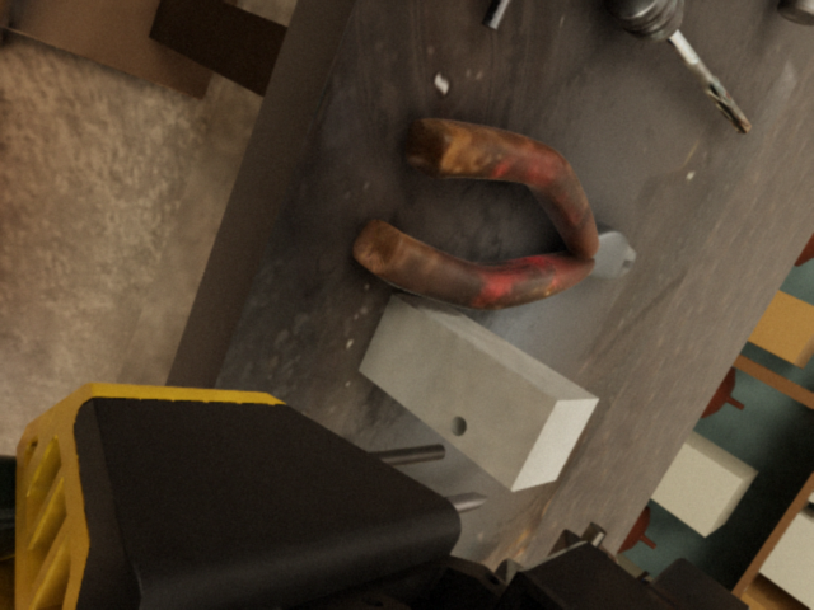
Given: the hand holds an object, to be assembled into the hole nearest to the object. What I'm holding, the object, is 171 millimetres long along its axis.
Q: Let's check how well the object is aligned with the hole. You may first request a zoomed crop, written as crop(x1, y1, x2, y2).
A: crop(360, 380, 490, 510)
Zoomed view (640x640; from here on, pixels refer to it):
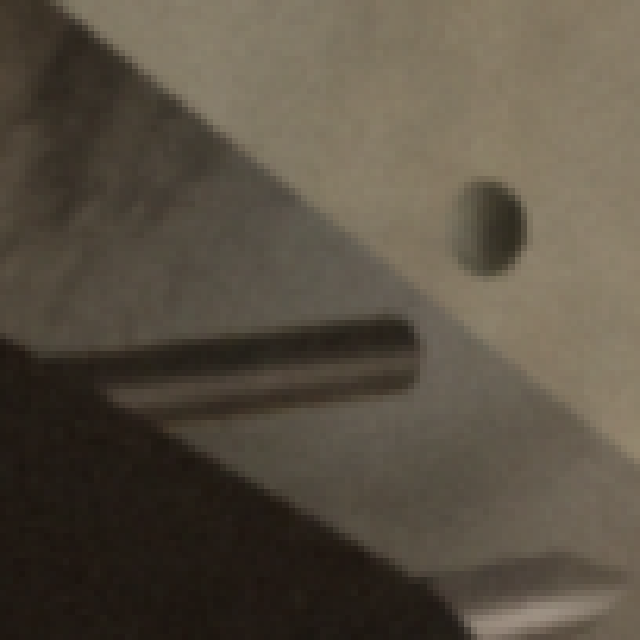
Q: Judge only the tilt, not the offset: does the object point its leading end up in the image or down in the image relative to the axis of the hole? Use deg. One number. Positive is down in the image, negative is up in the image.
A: +1
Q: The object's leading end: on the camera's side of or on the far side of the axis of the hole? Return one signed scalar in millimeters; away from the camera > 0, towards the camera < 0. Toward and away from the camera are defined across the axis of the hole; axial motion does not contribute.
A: +2
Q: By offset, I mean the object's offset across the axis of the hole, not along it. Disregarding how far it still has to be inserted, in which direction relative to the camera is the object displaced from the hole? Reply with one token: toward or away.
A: away
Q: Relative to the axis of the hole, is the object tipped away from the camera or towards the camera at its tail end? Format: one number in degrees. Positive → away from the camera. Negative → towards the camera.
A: 0
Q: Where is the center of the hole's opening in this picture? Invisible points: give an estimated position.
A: (485, 228)
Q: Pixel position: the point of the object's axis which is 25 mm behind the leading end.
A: (137, 379)
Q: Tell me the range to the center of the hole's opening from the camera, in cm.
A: 21.3 cm
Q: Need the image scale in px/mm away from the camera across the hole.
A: 13.0
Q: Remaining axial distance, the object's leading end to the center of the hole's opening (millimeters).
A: 9 mm
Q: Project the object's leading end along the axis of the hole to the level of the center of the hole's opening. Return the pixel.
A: (475, 343)
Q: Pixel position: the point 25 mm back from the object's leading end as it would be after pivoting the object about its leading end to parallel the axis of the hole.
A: (140, 390)
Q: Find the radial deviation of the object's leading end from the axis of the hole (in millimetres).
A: 7 mm
